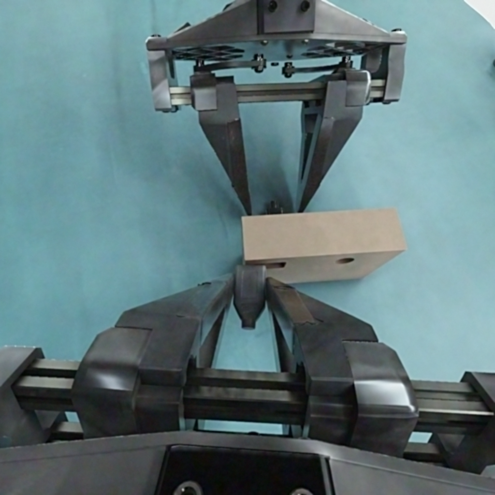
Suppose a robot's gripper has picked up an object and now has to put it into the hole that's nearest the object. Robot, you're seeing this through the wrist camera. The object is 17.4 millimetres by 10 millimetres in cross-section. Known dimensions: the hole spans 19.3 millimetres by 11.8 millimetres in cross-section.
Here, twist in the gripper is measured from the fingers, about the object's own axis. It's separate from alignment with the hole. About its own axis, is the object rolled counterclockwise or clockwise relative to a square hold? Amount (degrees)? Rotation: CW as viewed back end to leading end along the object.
Counterclockwise, 6°

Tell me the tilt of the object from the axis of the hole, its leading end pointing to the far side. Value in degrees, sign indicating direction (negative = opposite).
7

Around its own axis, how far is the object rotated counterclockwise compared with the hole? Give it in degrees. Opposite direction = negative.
6

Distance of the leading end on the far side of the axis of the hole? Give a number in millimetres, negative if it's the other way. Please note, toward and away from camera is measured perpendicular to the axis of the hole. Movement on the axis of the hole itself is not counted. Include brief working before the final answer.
Leading end at (251, 267), hole at (269, 265)
Gap along the axis ≈ 1.3 mm
Pushed straight in, it lands at (251, 265)
Its miss has a component of 2.1 px to the near side
Scale that way ≈ 0.49 px/mm
Offset = 2.1 / 0.49 = 4.3 mm
So: -4.3

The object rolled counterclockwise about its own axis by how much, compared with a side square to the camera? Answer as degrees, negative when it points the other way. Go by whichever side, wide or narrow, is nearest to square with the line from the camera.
6

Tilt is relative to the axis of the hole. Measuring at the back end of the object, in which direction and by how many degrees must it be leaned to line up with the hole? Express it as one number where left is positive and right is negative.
-6°

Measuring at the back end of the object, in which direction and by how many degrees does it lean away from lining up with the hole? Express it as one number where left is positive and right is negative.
+6°

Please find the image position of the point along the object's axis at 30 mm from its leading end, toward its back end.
(248, 319)

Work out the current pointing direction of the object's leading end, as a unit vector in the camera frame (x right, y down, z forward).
[0.05, -0.89, 0.46]

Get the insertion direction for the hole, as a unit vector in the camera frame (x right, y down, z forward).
[-0.07, -0.93, 0.35]

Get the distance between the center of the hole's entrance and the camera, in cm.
17.5 cm

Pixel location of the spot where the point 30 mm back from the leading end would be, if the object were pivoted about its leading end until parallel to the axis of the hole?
(255, 320)
